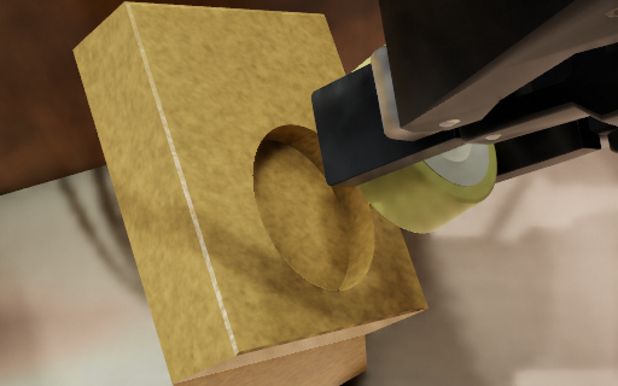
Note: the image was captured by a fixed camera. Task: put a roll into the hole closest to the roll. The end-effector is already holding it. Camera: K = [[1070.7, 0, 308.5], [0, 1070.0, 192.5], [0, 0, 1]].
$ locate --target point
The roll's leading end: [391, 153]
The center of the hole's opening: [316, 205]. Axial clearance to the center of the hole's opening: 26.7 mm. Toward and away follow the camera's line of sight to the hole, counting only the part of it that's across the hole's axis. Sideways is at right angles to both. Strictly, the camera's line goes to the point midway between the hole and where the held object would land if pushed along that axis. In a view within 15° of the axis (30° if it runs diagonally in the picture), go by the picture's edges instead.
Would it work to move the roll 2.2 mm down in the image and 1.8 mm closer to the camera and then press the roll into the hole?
No. Tilt the roll's rear end 4.6° down in the image, pivoting on its leading end. Then make that move, and guide it straight in.
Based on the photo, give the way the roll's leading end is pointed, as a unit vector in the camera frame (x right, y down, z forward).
[-0.61, 0.45, 0.65]
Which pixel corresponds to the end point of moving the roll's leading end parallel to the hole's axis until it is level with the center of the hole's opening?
[315, 195]
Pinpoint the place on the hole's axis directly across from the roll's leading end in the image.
[391, 163]
